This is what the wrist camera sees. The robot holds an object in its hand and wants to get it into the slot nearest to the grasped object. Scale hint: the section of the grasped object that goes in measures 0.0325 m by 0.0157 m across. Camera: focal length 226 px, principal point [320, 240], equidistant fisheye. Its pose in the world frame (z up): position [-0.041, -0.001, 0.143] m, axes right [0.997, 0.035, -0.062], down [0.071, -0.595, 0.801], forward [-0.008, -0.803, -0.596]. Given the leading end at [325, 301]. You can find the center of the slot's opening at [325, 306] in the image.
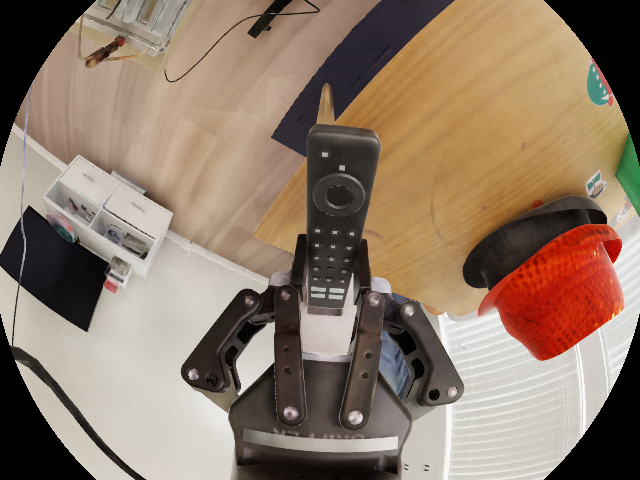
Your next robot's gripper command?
Swing the object's rear end 7 degrees nearer to the camera, pivoting on its leading end. Move the object 4.5 mm nearer to the camera. Then guide it straight in.
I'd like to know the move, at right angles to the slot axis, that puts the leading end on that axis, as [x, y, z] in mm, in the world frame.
[-0.3, 0.0, 4.5]
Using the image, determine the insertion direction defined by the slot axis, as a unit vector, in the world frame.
[0.00, -1.00, 0.00]
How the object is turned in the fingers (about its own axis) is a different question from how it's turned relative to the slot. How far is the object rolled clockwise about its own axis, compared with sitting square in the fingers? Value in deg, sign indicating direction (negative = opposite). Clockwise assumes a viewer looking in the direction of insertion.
0
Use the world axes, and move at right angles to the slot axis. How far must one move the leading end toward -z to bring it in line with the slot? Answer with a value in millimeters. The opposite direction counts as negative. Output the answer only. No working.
-4.5
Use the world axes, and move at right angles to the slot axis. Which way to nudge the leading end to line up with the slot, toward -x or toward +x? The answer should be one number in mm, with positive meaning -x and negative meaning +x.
+0.3
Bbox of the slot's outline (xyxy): [305, 297, 343, 316]
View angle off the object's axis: 29 degrees
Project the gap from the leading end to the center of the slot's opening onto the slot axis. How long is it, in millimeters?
Unclear at this size: probably 0 to 20 mm. A closer look would settle it.
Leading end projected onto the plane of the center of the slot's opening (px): [325, 302]
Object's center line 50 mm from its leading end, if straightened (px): [329, 276]
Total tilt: 7 degrees
